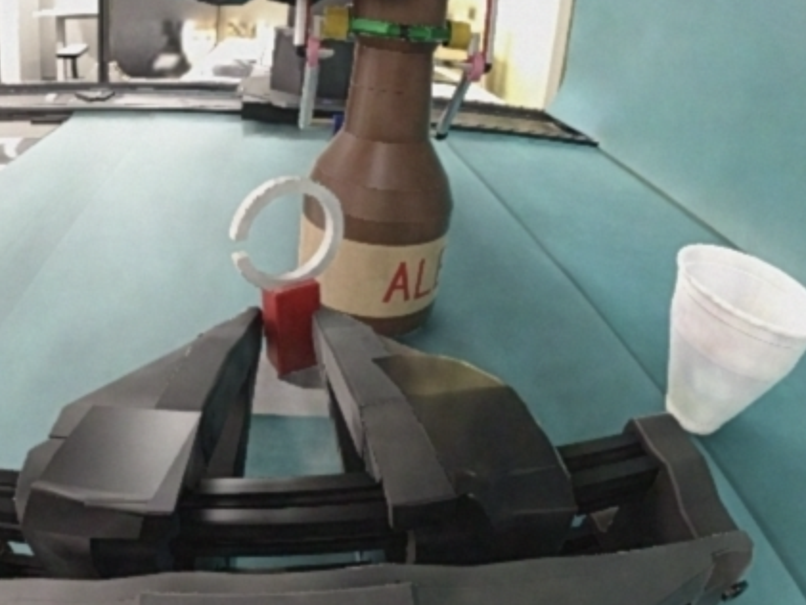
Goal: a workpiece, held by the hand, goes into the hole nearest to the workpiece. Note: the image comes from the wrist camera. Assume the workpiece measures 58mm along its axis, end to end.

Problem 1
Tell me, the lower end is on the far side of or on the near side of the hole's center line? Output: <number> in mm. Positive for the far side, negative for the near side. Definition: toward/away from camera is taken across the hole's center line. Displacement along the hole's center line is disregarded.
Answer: -3.4
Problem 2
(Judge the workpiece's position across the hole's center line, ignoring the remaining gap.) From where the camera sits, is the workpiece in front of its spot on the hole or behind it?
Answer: in front
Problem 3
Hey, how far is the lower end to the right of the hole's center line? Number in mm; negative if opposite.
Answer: -9.4
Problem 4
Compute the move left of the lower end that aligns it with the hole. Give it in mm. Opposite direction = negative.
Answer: -9.4
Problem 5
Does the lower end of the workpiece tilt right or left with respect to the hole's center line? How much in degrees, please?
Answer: 5° right
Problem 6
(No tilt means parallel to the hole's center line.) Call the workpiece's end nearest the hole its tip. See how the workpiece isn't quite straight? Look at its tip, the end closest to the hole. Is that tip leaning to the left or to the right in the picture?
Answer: Right
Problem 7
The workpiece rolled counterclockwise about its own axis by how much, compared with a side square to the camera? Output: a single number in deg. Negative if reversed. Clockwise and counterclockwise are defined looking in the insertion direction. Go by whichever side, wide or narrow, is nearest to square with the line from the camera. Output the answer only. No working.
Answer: 24
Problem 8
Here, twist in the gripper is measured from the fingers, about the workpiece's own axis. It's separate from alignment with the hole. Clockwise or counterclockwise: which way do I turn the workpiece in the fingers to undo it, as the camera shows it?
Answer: clockwise
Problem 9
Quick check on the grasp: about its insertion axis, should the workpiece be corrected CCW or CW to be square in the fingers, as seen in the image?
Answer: CW
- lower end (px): (294, 361)
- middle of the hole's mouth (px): (323, 376)
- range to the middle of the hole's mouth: 17.5 cm
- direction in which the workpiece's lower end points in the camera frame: [0.02, 0.90, 0.44]
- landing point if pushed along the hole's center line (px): (292, 381)
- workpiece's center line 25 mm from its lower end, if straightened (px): (299, 290)
